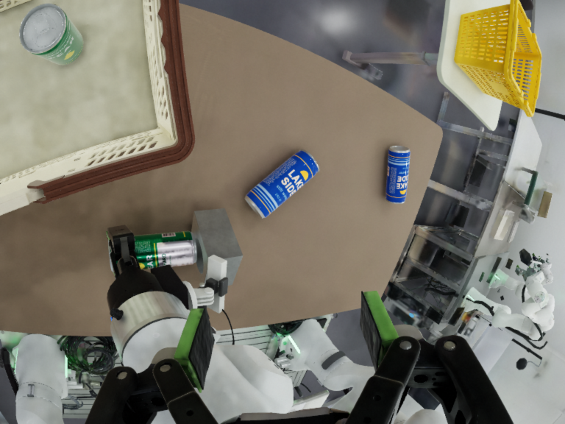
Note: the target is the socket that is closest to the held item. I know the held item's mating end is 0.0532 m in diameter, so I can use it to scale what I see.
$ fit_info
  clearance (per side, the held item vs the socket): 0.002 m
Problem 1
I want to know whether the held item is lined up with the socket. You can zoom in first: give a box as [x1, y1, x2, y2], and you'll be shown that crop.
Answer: [120, 190, 220, 290]
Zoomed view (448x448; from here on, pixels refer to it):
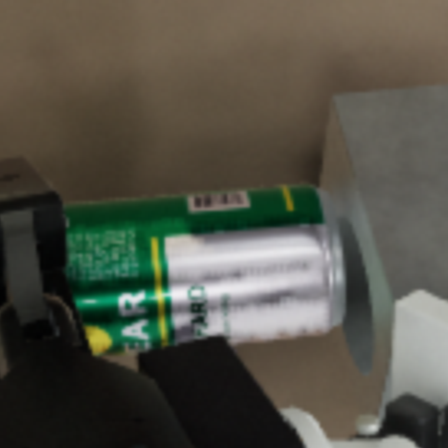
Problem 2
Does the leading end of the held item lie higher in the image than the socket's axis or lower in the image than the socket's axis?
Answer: Higher
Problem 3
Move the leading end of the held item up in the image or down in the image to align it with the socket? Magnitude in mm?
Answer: Down, 14 mm
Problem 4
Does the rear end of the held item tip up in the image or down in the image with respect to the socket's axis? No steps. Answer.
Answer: Up
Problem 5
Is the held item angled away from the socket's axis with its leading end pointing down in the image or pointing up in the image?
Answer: Down
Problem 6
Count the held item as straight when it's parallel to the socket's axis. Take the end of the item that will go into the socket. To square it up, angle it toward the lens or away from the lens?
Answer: Away from the lens
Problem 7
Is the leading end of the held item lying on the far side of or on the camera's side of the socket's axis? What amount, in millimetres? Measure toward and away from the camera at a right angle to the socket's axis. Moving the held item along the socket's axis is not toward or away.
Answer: Hard to tell from this view: somewhere between 2 mm to the camera's side and 21 mm to the far side. A closer look or another angle would help.
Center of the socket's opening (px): (352, 294)
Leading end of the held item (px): (333, 257)
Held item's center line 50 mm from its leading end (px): (193, 270)
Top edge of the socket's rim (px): (340, 213)
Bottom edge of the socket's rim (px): (364, 375)
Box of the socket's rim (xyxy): [332, 214, 374, 375]
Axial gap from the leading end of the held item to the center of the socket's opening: 4 mm
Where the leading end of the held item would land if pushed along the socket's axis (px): (342, 255)
